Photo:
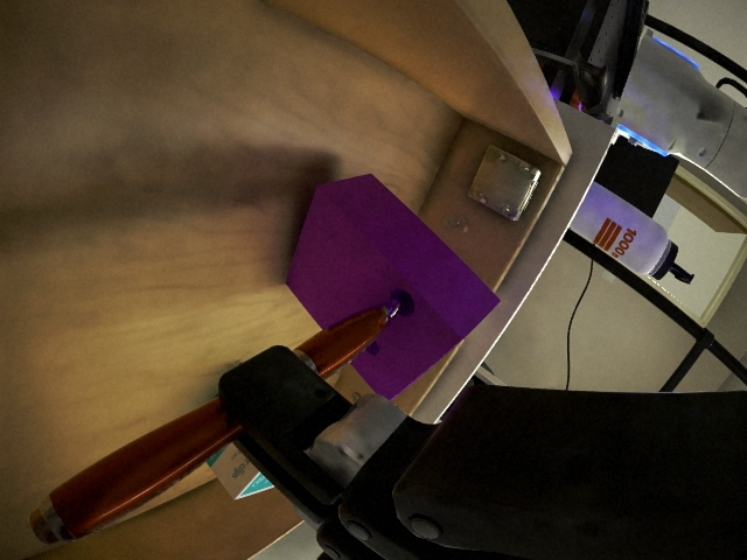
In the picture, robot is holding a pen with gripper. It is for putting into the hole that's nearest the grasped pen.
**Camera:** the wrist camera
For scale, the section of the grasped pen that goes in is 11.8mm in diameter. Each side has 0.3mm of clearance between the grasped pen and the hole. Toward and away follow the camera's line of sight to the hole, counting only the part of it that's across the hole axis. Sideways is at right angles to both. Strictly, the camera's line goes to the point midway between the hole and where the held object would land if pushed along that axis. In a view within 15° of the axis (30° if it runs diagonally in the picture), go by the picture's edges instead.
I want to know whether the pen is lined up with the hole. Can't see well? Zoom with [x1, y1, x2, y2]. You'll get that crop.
[310, 250, 450, 390]
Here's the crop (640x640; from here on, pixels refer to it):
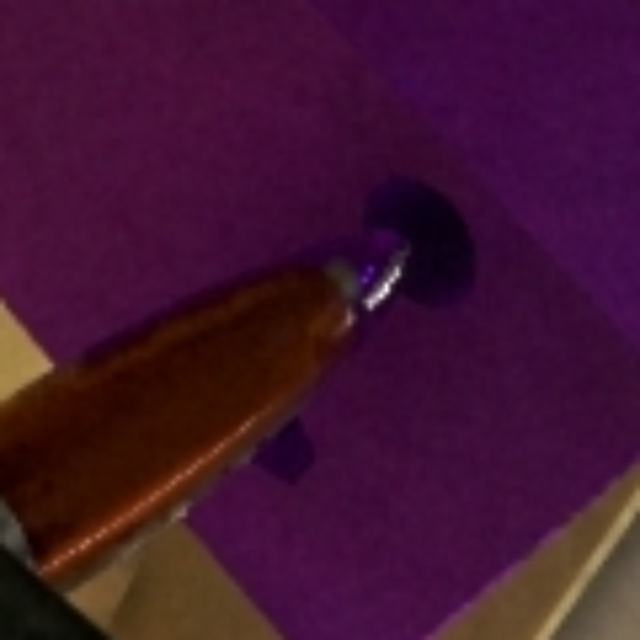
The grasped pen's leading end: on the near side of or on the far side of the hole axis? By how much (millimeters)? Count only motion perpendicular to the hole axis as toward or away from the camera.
0.6 mm to the far side
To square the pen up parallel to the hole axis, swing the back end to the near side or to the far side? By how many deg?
10° to the far side
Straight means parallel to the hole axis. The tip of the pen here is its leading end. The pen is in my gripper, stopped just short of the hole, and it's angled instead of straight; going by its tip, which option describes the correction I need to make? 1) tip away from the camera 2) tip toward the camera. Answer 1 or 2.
2
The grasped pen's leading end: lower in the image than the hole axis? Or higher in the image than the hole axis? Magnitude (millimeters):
0.4 mm higher
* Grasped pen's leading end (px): (398, 251)
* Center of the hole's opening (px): (418, 243)
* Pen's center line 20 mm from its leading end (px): (267, 339)
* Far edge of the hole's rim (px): (378, 269)
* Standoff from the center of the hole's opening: 2.1 mm
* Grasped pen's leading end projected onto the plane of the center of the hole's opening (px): (412, 241)
